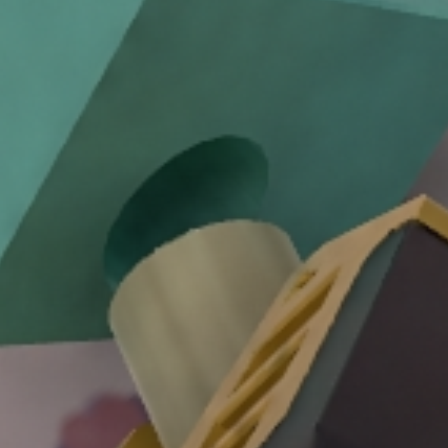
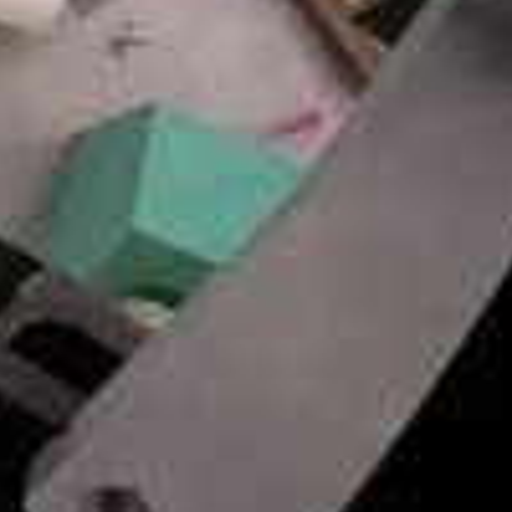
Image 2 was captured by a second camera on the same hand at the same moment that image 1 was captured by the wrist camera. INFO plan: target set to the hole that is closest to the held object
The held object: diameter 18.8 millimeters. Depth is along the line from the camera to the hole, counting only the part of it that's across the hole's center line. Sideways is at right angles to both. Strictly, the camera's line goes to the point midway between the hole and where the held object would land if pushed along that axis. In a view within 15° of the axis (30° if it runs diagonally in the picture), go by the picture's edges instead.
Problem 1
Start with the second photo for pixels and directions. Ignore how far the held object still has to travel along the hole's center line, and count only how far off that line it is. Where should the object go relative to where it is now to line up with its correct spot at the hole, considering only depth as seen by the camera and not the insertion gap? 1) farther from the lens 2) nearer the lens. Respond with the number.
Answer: 1

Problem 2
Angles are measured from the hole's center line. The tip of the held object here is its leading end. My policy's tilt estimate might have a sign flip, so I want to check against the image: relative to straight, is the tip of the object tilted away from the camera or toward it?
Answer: The tip is tilted away from the camera.

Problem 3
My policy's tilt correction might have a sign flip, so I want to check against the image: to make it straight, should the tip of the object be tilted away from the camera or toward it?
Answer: The tip should be tilted toward the camera.

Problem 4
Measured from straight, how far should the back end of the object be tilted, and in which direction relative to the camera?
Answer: 12°, away from the camera

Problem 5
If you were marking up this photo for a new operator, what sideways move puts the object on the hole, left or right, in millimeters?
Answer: Right, 1.7 mm

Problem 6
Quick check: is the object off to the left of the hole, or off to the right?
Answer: It's off to the left.

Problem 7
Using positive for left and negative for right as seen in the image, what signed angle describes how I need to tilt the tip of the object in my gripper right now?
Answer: 9°

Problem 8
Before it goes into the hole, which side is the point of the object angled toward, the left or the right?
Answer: It's angled toward the right.

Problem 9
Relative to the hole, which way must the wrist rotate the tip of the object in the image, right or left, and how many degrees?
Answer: Left, 9 degrees
